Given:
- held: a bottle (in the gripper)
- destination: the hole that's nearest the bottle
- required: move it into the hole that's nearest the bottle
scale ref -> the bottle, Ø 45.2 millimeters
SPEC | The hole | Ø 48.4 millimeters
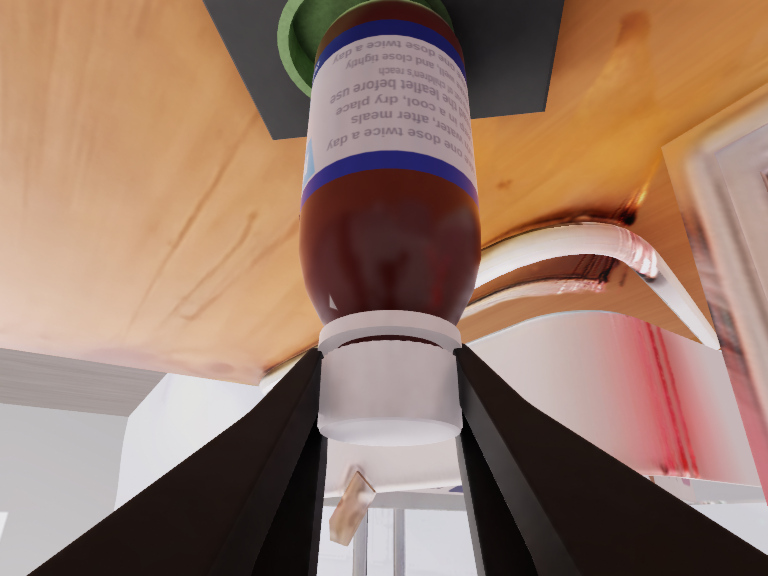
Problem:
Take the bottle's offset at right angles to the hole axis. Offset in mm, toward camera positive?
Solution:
0.9 mm
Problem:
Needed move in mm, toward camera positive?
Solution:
-0.9 mm
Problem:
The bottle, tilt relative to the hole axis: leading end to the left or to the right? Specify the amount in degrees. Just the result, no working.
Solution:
0 degrees
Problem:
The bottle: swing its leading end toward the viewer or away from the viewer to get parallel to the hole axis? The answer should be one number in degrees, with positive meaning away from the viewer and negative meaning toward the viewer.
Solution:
-1
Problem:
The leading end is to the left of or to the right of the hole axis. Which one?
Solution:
Right
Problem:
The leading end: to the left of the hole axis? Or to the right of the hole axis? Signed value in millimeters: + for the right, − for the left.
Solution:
7.2
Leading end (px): [389, 62]
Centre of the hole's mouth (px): [366, 51]
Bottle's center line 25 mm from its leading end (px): [389, 122]
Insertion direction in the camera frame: [0.01, -0.90, 0.43]
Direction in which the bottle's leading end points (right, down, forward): [0.00, -0.89, 0.46]
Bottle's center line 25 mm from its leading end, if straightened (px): [389, 124]
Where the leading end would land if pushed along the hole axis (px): [389, 50]
